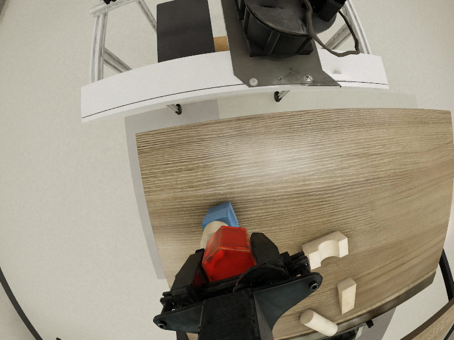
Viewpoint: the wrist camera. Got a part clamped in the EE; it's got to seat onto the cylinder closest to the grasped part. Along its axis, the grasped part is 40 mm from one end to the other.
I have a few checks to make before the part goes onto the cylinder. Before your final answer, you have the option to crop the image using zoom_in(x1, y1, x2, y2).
zoom_in(180, 180, 300, 300)
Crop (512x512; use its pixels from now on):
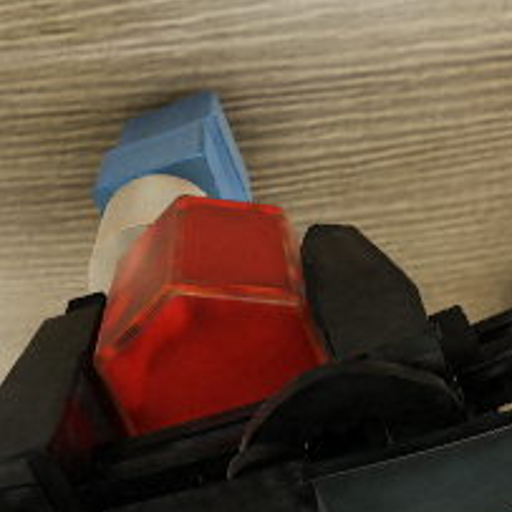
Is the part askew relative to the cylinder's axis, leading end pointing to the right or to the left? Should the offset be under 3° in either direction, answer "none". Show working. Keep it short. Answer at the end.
Leading end at [214, 274]
30 mm back along its center line: [215, 349]
If it were straight, that would be at [216, 348]
The difference has a component of 0.5 px to the left
At about 5.65 px/mm, that's 0.5 / 5.65 = 0.1 mm
Its rear end leans asin(0.1 / 30) = 0° that way
So: none
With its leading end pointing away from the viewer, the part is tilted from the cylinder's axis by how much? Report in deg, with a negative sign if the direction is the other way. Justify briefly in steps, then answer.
If it were straight, the part would be seen about 27° from end-on
It's seen about 27° from end-on
Its rear end leans 27 - 27 = 0°
So: 0
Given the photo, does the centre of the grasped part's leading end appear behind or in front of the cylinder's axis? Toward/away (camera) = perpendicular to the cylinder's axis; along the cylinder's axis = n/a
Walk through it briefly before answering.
Leading end at [214, 274], cylinder at [154, 284]
Gap along the axis ≈ 0.7 mm
Pushed straight on, it lands at [214, 273]
Its miss has a component of 14.3 px toward the viewer
Scale that way ≈ 4.15 px/mm
Offset = 14.3 / 4.15 = 3.4 mm
So: in front
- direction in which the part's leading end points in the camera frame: [0.01, -0.11, 0.99]
